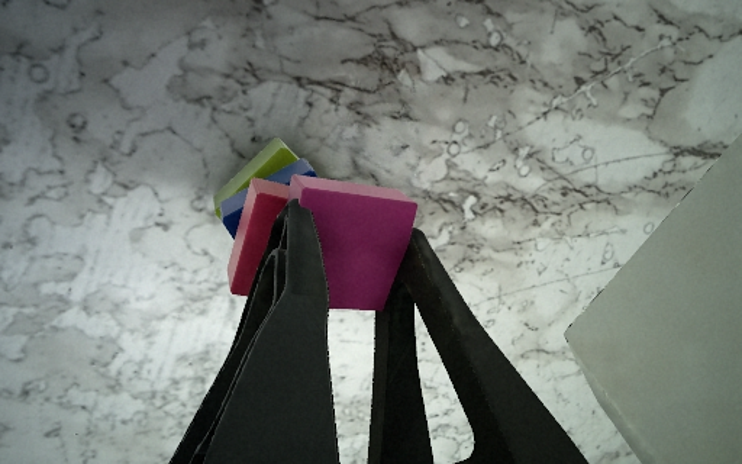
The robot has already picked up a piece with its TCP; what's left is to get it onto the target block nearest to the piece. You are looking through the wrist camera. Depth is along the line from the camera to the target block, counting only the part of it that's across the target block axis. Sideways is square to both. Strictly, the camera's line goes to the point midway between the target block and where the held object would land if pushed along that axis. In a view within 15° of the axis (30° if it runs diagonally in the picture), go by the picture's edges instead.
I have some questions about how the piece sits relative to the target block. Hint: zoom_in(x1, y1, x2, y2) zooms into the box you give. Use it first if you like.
zoom_in(180, 130, 490, 440)
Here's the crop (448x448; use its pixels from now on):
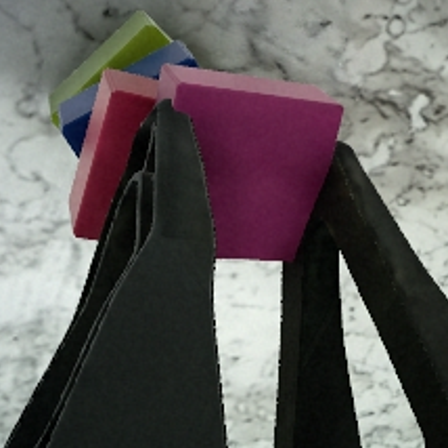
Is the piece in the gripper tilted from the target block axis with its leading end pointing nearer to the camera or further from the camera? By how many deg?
Further, 2.1°
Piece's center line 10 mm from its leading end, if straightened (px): [239, 173]
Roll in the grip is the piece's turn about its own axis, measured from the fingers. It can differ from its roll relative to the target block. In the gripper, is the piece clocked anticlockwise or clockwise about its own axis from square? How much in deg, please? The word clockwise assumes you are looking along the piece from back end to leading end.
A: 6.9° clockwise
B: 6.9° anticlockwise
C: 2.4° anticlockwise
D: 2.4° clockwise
B
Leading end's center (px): [225, 152]
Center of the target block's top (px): [172, 181]
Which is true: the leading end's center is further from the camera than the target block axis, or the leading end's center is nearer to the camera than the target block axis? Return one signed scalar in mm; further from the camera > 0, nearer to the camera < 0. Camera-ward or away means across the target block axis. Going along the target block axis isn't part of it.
-1
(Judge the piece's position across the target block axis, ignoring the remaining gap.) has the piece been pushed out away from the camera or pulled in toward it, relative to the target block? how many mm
pulled in toward the camera, 1 mm
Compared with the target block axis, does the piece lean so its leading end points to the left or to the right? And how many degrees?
Left, 2.2°
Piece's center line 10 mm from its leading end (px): [240, 170]
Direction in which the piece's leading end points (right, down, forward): [-0.32, -0.32, 0.89]
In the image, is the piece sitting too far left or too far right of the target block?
Right
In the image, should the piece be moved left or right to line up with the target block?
Left
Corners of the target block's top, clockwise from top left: [112, 89], [271, 125], [224, 263], [70, 239]
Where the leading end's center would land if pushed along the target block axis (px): [224, 149]
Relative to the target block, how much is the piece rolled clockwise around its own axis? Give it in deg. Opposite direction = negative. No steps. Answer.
-5.7
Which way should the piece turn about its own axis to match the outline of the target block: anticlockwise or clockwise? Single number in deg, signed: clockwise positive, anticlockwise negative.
5.7
